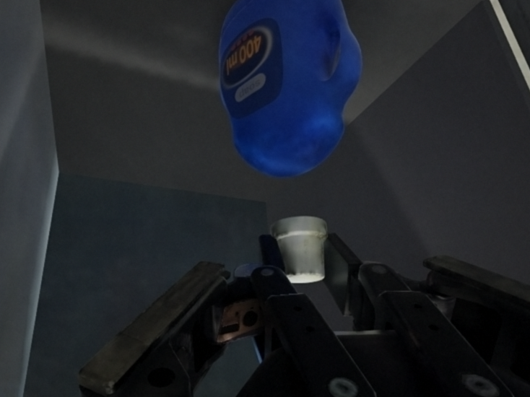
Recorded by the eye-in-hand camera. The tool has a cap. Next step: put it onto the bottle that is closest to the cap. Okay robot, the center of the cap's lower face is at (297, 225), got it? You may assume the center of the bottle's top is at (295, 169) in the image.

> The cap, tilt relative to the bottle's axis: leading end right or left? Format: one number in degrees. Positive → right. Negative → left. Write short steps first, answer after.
Leading end at (297, 225)
20 mm back along its center line: (301, 268)
If it were straight, that would be at (303, 267)
The difference has a component of 1.9 px left
At about 2.31 px/mm, that's 1.9 / 2.31 = 0.8 mm
Its back end leans asin(0.8 / 20) = 2° that way, so its leading end points right
Answer: 2

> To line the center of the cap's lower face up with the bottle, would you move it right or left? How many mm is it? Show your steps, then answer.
Leading end at (297, 225), bottle at (295, 169)
Gap along the axis ≈ 27.0 mm
Pushed straight on, it lands at (291, 174)
Its miss has a component of 4.9 px left
Scale that way ≈ 2.12 px/mm
Offset = 4.9 / 2.12 = 2.3 mm
Answer: 2.3 mm right

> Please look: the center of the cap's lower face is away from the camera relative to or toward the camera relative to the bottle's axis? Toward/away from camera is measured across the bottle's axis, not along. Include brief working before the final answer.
Leading end at (297, 225), bottle at (295, 169)
Gap along the axis ≈ 27.0 mm
Pushed straight on, it lands at (291, 174)
Its miss has a component of 5.0 px away from the camera
Scale that way ≈ 1.04 px/mm
Offset = 5.0 / 1.04 = 4.8 mm
Answer: Away
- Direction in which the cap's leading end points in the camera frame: [0.00, -0.94, 0.33]
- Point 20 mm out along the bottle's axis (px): (300, 207)
